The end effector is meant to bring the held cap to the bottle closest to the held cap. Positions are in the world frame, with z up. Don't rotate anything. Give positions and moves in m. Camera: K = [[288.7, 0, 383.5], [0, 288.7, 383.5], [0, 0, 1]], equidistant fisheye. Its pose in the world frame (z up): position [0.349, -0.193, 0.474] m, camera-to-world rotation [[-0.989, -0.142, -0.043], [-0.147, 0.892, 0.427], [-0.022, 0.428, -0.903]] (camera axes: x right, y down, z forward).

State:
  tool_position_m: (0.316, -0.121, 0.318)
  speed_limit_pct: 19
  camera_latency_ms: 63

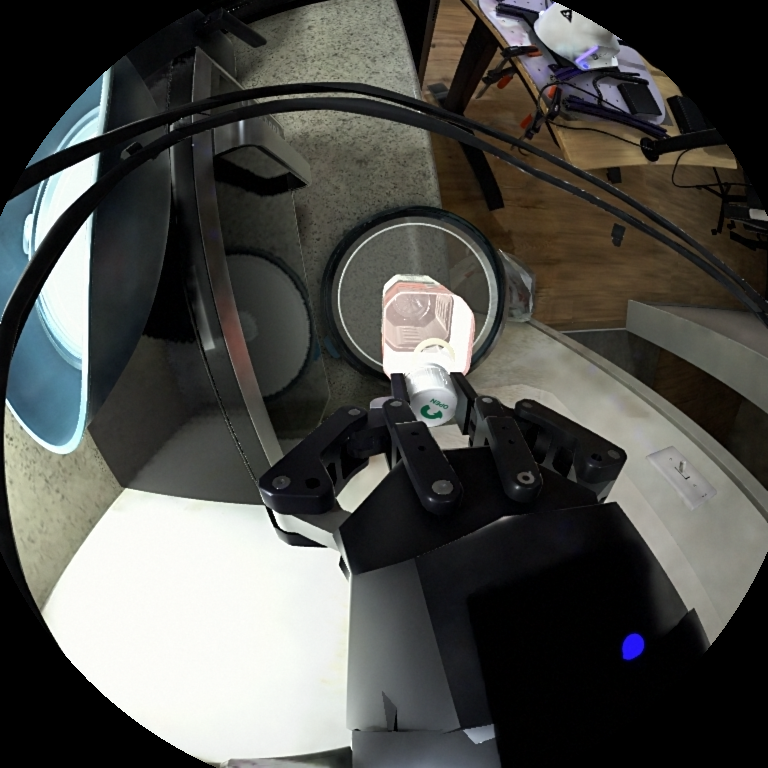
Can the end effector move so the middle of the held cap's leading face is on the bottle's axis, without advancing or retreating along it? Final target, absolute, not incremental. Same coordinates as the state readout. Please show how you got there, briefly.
Now at (0.316, -0.121, 0.318)
Move by (-0.011, -0.003, 0.000)
x: 0.316 - 0.011 = 0.305
y: -0.121 - 0.003 = -0.124
z: 0.318 + 0.000 = 0.318
So: (0.305, -0.124, 0.318)
